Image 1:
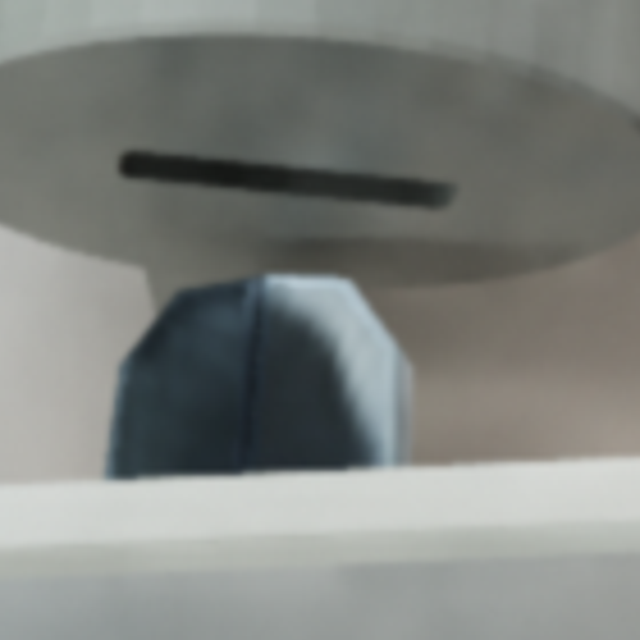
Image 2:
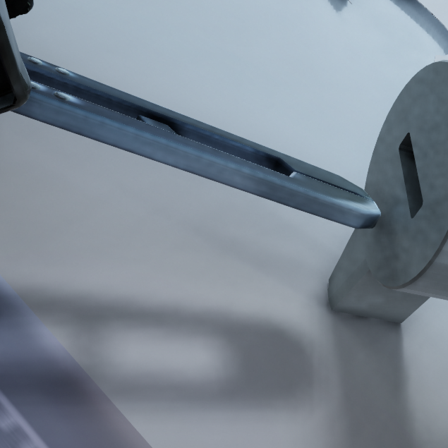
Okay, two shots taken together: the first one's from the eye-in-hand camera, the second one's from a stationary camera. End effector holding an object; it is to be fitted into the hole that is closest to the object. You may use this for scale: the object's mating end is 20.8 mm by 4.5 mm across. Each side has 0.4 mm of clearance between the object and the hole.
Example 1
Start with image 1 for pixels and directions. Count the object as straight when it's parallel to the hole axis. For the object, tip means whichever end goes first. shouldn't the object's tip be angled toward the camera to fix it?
yes
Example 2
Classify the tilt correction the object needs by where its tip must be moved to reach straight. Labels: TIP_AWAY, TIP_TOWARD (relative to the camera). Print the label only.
TIP_TOWARD
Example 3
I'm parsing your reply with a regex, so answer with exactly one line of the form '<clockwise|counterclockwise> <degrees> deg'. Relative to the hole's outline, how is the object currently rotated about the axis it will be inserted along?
counterclockwise 25 deg
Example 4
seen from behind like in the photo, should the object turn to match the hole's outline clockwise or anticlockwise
clockwise
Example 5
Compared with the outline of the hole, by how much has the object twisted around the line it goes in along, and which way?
Anticlockwise, 25°.
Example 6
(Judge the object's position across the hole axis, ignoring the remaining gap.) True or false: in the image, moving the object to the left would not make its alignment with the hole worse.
False
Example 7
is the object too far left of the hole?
yes
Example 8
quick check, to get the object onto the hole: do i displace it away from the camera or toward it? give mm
toward the camera, 12 mm
